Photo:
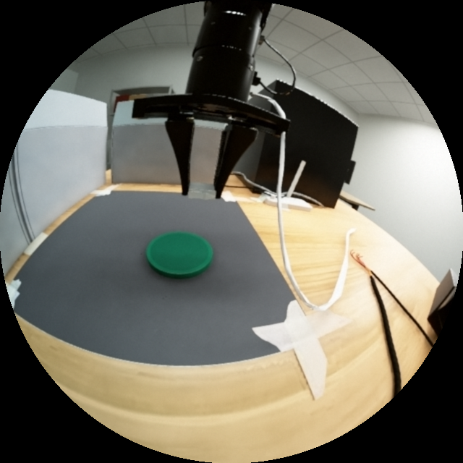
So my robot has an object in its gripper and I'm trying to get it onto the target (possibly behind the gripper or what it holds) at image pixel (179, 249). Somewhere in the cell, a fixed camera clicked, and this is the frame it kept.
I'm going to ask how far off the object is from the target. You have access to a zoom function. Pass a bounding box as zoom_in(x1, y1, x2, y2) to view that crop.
zoom_in(90, 120, 270, 300)
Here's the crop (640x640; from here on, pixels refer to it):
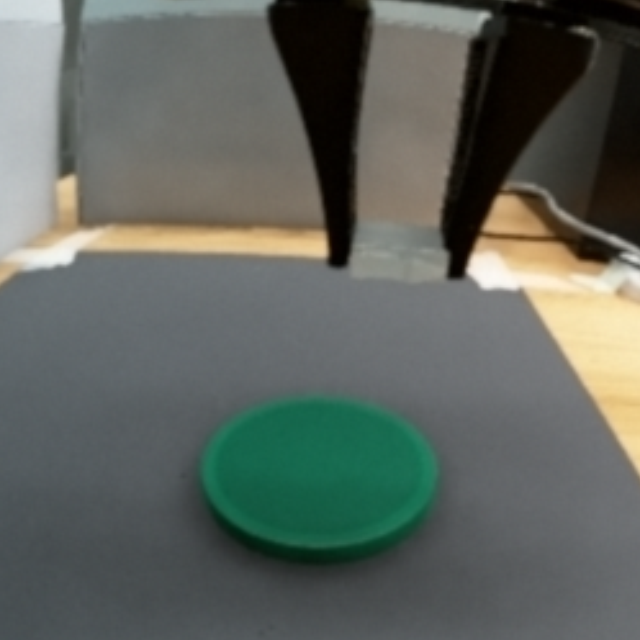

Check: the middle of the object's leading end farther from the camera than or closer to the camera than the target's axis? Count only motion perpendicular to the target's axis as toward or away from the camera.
closer

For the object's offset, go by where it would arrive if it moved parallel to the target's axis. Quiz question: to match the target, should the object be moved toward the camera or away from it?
Away from it

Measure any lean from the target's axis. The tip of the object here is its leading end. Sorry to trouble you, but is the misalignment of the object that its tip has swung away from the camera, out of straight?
Yes

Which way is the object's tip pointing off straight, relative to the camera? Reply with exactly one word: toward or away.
away

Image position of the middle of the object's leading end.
(397, 264)

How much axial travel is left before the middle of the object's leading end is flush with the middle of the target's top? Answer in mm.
76.1 mm

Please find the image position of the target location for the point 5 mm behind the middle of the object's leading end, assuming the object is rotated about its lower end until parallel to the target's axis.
(398, 248)

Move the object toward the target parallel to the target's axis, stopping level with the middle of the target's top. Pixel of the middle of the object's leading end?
(378, 472)

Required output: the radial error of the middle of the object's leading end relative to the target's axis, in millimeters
22.4
